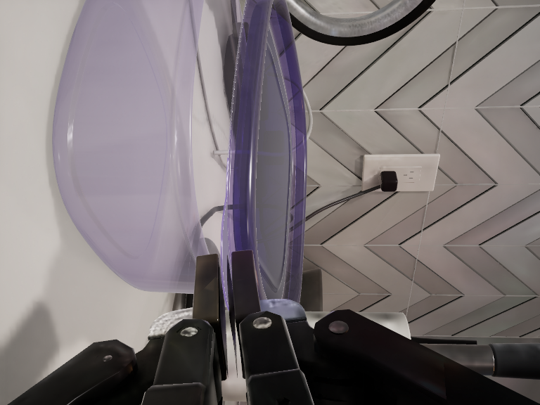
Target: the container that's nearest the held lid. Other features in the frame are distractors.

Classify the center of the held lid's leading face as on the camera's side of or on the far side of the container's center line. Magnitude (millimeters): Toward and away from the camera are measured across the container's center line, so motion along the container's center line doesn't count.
Hard to tell from this view: probably between 9.0 mm to the camera's side and 5.0 mm to the far side. I'd look again from closer, or from another side.
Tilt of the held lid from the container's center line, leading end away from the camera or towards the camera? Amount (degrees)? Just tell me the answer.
5 deg away
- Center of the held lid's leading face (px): [270, 173]
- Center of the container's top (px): [233, 135]
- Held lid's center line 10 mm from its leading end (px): [289, 173]
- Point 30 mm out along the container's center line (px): [290, 134]
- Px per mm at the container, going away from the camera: 0.3
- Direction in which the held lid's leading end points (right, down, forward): [-0.98, 0.00, 0.18]
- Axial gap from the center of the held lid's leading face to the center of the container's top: 19.3 mm
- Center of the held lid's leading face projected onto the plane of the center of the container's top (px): [235, 173]
